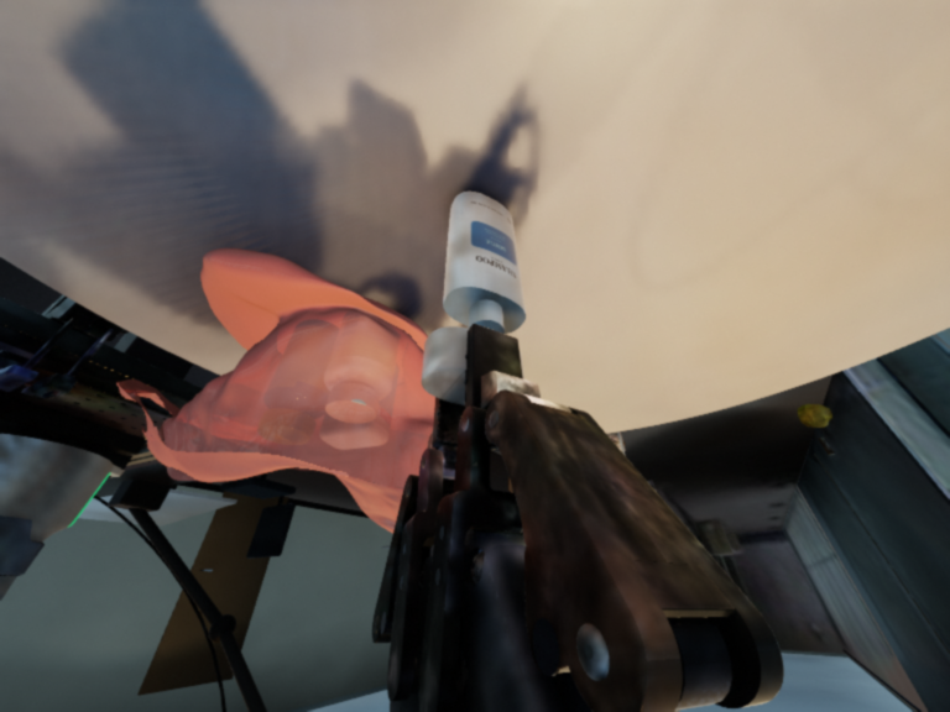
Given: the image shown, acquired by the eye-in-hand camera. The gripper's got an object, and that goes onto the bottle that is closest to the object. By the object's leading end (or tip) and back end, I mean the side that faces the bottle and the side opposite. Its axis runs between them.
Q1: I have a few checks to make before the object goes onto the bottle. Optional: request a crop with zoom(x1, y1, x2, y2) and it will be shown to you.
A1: zoom(390, 270, 540, 420)
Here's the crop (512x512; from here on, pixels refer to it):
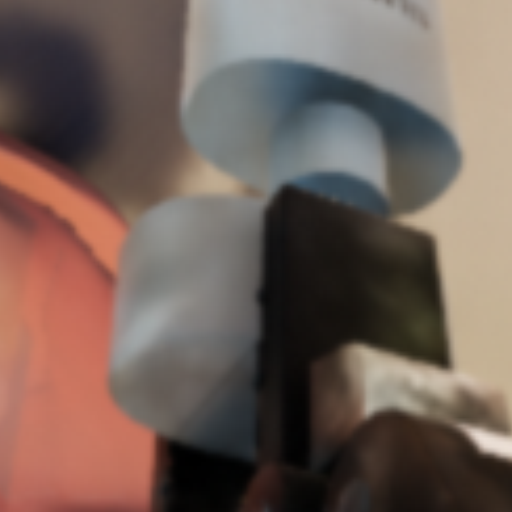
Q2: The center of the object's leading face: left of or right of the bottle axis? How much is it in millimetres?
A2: Left, 5.8 mm
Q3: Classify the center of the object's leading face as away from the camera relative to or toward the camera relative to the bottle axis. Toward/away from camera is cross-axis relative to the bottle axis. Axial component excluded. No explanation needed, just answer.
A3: Toward
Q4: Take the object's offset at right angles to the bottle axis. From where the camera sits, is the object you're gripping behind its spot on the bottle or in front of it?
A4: In front
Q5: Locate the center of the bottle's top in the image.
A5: [327, 214]
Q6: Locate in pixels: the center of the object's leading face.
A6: [287, 281]
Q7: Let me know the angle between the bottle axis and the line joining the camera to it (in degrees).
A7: 48 degrees
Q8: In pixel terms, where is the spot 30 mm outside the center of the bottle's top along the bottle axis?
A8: [334, 386]
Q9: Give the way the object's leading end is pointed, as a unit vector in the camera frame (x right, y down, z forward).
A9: [-0.02, -0.79, 0.61]
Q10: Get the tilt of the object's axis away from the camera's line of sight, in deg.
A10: 52 degrees
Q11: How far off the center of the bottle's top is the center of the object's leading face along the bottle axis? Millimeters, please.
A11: 17.1 mm
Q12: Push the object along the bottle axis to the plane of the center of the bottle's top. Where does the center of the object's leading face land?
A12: [286, 187]
